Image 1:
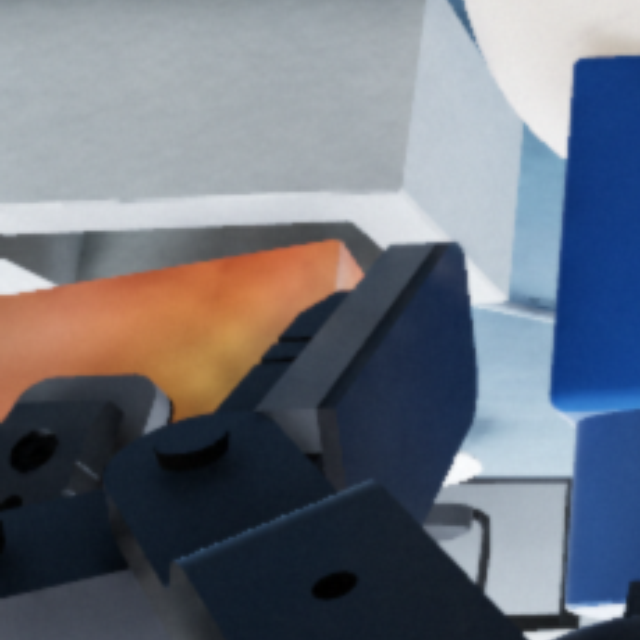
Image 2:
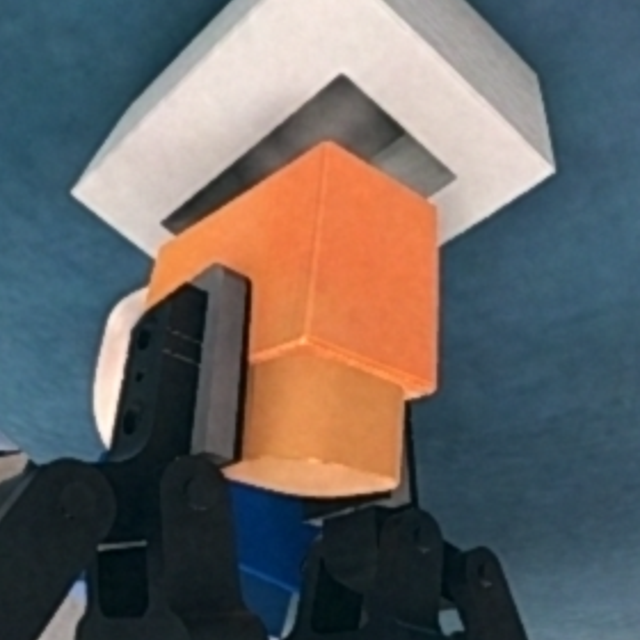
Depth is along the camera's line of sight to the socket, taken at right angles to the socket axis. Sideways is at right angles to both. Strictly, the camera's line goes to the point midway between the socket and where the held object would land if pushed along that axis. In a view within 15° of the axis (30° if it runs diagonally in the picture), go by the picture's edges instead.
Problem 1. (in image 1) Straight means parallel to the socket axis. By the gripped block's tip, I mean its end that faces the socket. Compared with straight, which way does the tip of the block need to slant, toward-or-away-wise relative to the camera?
Toward the camera

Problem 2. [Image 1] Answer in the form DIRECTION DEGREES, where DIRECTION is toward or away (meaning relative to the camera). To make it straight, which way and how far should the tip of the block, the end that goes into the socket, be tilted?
toward 15.2

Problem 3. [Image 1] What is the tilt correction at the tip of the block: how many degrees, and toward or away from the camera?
15.2° toward the camera
